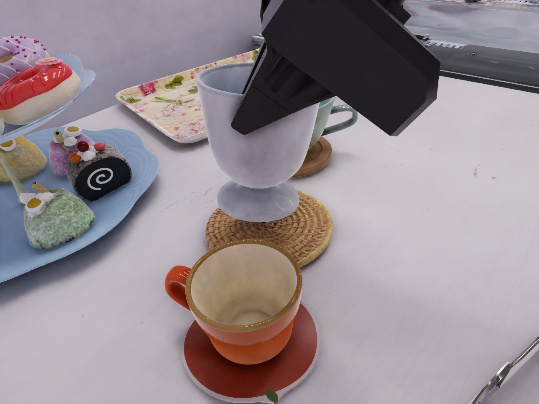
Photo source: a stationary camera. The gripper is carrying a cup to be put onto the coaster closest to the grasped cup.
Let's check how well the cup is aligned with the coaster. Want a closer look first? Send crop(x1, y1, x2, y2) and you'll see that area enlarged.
crop(150, 90, 430, 370)
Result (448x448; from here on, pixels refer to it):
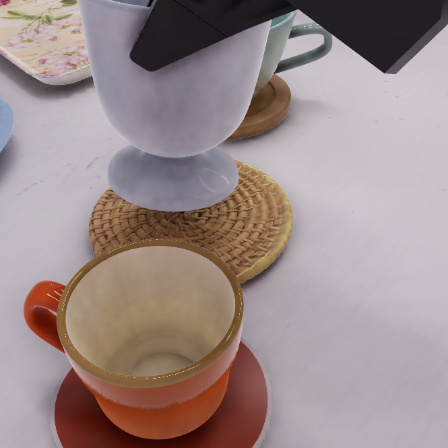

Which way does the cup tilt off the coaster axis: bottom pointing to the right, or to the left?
left

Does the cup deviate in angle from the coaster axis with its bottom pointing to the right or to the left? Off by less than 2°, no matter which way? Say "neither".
left

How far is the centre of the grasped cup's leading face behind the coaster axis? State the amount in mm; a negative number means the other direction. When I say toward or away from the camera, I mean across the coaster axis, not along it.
-6

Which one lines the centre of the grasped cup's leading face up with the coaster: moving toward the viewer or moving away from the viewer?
away

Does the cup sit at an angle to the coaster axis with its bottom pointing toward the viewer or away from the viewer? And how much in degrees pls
4° toward

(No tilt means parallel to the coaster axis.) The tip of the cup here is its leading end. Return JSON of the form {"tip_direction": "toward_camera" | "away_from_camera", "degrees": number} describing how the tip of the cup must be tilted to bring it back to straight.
{"tip_direction": "away_from_camera", "degrees": 4}
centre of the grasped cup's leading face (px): [172, 173]
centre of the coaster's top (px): [190, 212]
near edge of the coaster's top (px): [198, 286]
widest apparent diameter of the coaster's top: 202 px
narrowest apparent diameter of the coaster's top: 132 px
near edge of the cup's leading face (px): [176, 211]
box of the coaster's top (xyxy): [90, 154, 290, 287]
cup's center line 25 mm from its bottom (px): [173, 128]
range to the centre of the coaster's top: 33.5 cm
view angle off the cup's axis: 58°

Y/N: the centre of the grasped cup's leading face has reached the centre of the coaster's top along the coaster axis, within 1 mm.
no
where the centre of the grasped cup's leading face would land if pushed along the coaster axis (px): [178, 220]
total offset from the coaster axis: 9 mm
